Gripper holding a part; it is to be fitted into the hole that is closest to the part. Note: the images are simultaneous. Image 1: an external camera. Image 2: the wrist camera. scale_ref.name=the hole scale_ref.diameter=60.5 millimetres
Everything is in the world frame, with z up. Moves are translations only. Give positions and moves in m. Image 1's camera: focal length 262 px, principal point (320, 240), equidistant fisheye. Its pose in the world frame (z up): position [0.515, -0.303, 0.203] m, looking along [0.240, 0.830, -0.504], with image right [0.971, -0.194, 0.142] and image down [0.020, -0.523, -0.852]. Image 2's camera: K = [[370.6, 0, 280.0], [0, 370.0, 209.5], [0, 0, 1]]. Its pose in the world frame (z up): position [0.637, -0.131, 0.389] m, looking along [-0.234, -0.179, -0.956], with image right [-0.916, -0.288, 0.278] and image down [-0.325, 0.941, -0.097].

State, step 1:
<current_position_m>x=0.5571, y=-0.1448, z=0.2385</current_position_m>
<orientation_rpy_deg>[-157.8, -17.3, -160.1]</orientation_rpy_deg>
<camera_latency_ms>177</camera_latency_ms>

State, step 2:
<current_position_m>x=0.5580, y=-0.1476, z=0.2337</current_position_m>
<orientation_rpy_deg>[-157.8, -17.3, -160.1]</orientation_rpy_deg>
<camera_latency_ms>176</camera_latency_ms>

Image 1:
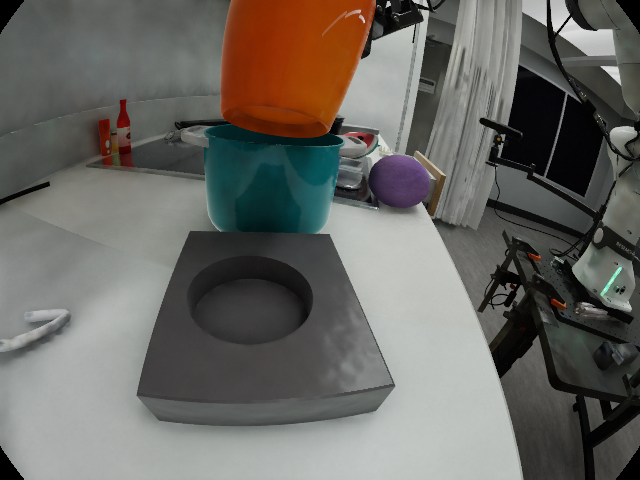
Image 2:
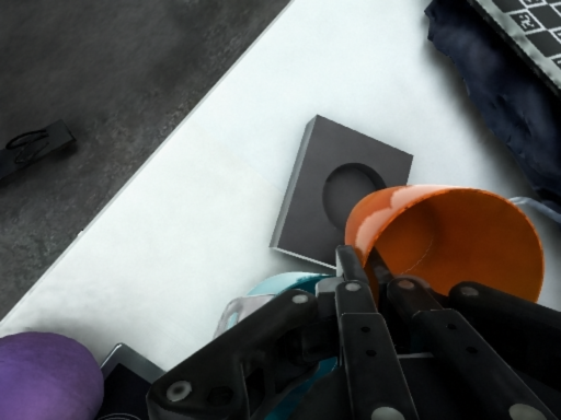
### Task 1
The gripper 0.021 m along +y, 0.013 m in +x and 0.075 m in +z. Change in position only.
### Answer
x=0.0130, y=0.0210, z=0.0750

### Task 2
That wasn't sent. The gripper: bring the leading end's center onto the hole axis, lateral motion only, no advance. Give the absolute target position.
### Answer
x=0.5493, y=-0.1808, z=0.2337

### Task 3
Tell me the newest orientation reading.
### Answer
[-157.8, -17.3, -160.1]

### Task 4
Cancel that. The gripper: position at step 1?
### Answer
x=0.5571, y=-0.1448, z=0.2385
